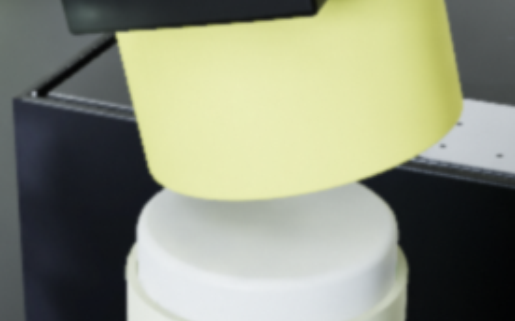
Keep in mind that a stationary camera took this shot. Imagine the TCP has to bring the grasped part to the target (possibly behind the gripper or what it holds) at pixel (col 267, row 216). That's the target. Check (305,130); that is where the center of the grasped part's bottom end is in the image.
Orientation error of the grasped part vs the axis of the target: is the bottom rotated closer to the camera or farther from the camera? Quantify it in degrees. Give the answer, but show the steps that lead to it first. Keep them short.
If it were straight, the grasped part would be seen about 66° from end-on
It's seen about 69° from end-on
Its top leans 69 - 66 = 3° farther from the camera, so its bottom points closer to the camera
Answer: 3° closer
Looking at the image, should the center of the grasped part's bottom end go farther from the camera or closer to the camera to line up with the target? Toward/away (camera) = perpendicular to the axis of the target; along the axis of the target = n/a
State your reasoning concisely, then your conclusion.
Bottom at (305,130), target at (267,216)
Gap along the axis ≈ 7.0 mm
Pushed straight on, it lands at (303,195)
Its miss has a component of 22.1 px farther from the camera
Scale that way ≈ 4.77 px/mm
Offset = 22.1 / 4.77 = 4.6 mm
Answer: Closer
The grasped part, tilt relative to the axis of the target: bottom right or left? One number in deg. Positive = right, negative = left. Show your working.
Bottom at (305,130)
10 mm back along its center line: (284,33)
If it were straight, that would be at (307,33)
The difference has a component of 23.2 px left
At about 10.63 px/mm, that's 23.2 / 10.63 = 2.2 mm
Its top leans asin(2.2 / 10) = 13° that way, so its bottom points right
Answer: 13
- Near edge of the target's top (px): (265,284)
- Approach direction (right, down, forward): [-0.02, 0.93, 0.36]
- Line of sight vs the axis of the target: 62°
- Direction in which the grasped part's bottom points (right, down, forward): [0.20, 0.93, 0.30]
